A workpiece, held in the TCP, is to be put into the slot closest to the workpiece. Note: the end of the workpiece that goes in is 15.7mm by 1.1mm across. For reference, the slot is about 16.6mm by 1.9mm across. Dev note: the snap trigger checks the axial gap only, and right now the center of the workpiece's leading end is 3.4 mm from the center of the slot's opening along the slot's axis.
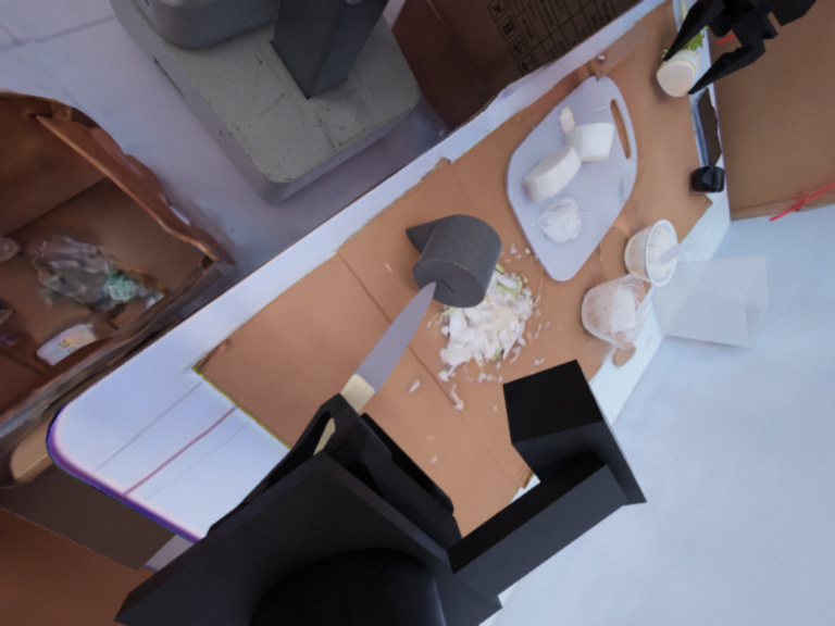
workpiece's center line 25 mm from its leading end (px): (420, 303)
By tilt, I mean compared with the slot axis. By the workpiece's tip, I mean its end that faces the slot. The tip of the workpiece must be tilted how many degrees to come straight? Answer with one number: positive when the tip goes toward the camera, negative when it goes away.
+6.0°
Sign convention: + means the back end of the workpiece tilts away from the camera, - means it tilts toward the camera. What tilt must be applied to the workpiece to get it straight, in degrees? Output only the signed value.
+6.0
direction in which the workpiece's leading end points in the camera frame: [0.48, -0.71, 0.52]
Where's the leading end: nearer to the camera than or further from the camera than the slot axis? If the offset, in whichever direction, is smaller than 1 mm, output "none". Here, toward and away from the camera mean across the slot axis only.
nearer
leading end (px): (435, 282)
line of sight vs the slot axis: 57.1°
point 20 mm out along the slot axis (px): (438, 304)
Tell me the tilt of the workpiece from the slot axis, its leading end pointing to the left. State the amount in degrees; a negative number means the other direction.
-7.1
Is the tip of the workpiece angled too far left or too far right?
Too far right
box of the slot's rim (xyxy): [440, 279, 454, 292]
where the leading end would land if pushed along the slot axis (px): (436, 279)
